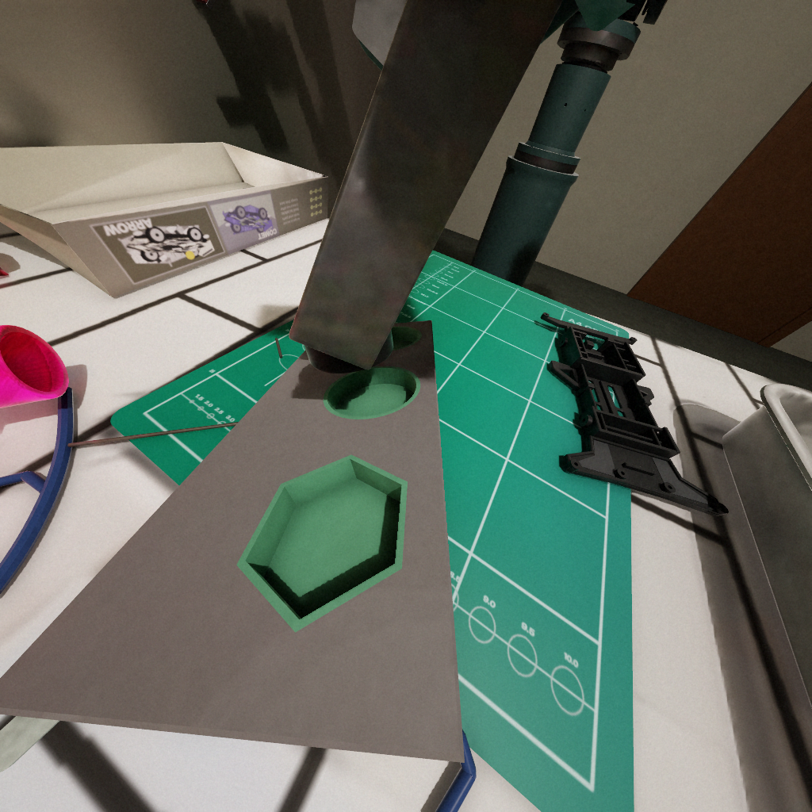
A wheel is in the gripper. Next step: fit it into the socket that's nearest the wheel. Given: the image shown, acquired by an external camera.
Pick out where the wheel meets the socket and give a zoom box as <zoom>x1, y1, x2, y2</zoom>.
<zoom>270, 280, 490, 500</zoom>
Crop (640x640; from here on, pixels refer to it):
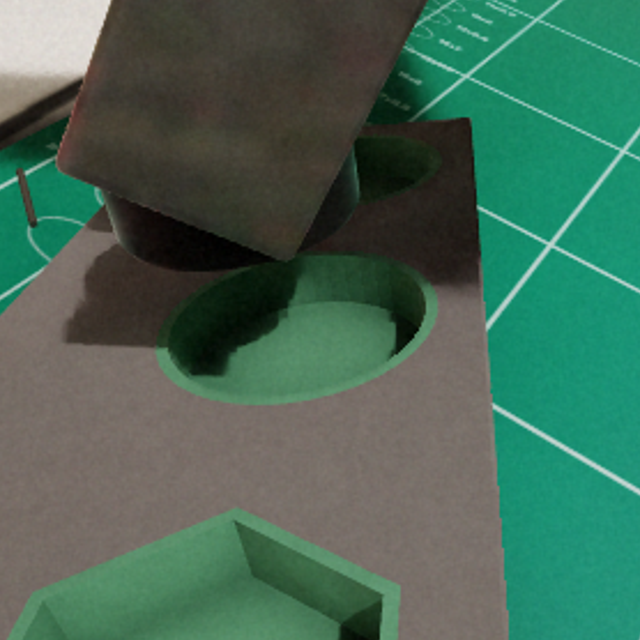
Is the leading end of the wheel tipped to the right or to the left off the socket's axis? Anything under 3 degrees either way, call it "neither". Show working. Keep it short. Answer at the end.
Leading end at (242, 218)
10 mm back along its center line: (218, 118)
If it were straight, that would be at (218, 119)
The difference has a component of 0.6 px to the right
At about 10.82 px/mm, that's 0.6 / 10.82 = 0.1 mm
Its rear end leans asin(0.1 / 10) = 1° that way, so its leading end points to the left
Answer: neither
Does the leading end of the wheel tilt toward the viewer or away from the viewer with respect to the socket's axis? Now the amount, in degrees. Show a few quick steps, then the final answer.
Leading end at (242, 218)
10 mm back along its center line: (218, 118)
If it were straight, that would be at (218, 119)
The difference has a component of 0.5 px away from the viewer
At about 2.99 px/mm, that's 0.5 / 2.99 = 0.2 mm
Its rear end leans asin(0.2 / 10) = 1° that way, so its leading end points toward the viewer
Answer: Toward, 1 degree
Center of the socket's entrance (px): (297, 315)
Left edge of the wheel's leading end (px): (120, 241)
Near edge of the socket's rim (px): (317, 389)
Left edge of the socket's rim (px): (167, 343)
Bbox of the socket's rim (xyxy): [169, 255, 425, 396]
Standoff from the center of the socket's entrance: 12.4 mm
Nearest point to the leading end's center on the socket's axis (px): (275, 212)
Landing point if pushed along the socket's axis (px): (267, 320)
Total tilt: 1 degree
